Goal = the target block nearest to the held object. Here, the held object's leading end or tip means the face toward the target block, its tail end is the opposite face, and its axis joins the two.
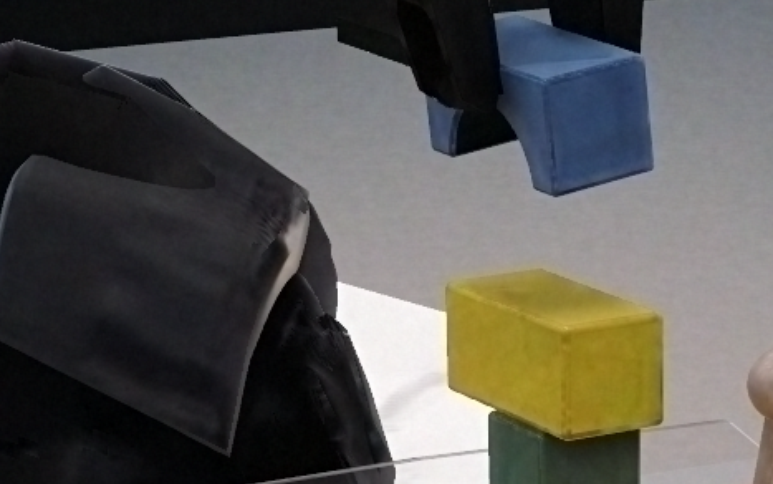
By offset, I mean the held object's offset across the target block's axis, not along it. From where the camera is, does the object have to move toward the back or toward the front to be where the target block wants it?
front
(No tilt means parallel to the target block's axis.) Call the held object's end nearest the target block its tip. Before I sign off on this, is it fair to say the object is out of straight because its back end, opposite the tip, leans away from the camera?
No
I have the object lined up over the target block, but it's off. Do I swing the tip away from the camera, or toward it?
Toward the camera.
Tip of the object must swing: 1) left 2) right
1
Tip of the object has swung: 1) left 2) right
2
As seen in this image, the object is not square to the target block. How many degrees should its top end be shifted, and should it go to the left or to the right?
5 degrees, to the right
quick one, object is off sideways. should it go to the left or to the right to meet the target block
to the right
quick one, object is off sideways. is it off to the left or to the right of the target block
to the left
